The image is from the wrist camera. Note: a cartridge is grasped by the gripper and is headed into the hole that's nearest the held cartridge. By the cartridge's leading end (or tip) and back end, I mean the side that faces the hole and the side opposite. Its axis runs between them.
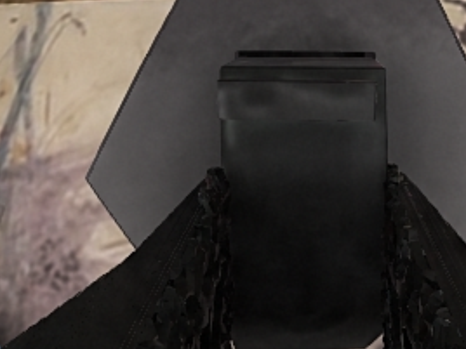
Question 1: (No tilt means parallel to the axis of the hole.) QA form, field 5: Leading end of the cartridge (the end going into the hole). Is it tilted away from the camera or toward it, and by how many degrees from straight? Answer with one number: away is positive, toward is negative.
5.6°
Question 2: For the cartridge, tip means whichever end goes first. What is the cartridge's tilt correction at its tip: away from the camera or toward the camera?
The tip needs 5.6° toward the camera.
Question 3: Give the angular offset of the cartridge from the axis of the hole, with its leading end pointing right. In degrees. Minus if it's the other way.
4.3
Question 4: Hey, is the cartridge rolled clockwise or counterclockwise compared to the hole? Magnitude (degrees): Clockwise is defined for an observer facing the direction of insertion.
counterclockwise, 0.8°
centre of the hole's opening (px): (307, 184)
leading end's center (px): (309, 191)
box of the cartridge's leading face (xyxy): [237, 57, 377, 304]
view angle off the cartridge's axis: 19.0°
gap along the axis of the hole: 4.1 mm
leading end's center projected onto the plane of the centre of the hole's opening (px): (308, 184)
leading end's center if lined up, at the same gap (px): (309, 191)
